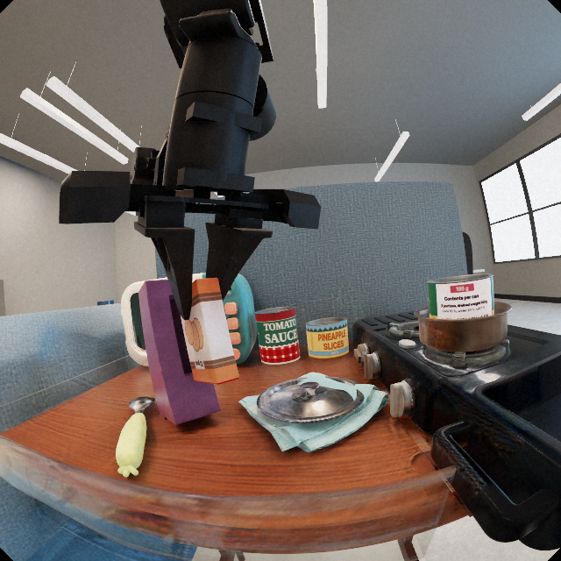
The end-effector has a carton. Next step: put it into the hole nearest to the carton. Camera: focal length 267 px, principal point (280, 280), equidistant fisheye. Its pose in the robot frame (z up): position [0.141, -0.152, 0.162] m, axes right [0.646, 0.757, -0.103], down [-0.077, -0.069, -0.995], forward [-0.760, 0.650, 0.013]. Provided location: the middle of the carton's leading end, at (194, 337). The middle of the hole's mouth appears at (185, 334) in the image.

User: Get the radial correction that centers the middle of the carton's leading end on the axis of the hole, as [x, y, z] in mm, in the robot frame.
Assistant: [-0.9, -0.4, 4.4]

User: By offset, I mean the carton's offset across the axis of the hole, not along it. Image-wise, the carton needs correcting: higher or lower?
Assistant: Higher

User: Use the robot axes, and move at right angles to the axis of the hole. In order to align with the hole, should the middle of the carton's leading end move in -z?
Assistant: No

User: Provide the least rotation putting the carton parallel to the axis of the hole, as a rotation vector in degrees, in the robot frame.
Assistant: [0, 1, 1]
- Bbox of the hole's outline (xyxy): [168, 293, 204, 376]
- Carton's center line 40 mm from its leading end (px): (212, 331)
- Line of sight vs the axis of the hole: 19°

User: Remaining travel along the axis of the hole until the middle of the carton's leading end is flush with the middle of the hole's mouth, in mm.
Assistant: Unclear at this size: probably 4 to 30 mm. A closer look would settle it.
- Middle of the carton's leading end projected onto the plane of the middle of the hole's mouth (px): (187, 339)
